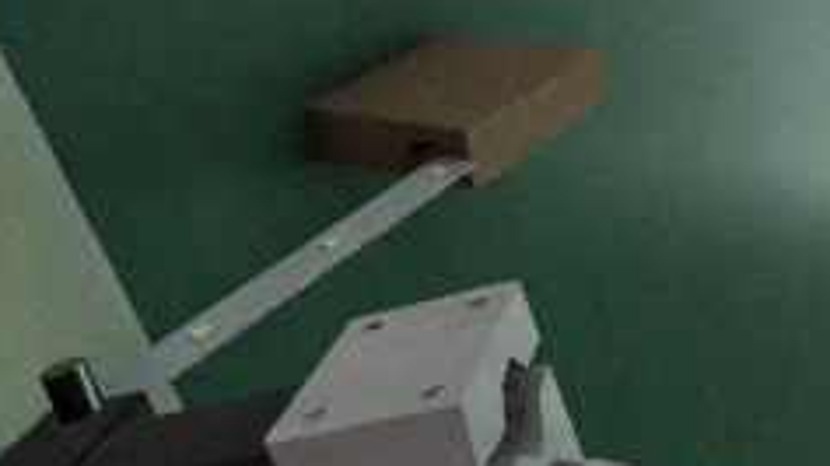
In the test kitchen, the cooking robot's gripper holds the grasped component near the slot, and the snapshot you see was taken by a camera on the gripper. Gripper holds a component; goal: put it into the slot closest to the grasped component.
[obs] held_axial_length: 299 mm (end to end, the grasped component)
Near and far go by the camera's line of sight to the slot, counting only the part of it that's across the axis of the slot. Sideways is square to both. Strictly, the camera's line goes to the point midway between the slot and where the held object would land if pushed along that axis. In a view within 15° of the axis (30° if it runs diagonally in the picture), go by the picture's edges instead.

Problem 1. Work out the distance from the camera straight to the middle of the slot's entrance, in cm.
26.3 cm
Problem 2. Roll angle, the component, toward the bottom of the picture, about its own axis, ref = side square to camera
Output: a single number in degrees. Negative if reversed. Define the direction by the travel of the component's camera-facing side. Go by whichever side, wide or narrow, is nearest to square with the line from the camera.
32
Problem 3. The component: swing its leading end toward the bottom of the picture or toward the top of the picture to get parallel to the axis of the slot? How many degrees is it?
1° up
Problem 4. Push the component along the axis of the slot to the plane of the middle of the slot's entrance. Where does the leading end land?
(457, 161)
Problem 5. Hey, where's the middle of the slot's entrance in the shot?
(430, 151)
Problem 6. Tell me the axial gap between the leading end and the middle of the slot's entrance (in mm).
0
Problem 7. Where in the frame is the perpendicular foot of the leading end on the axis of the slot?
(429, 151)
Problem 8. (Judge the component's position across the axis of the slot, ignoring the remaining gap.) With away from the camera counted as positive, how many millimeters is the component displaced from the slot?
-5 mm
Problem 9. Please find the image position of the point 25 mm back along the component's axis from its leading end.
(379, 209)
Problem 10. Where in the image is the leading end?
(456, 161)
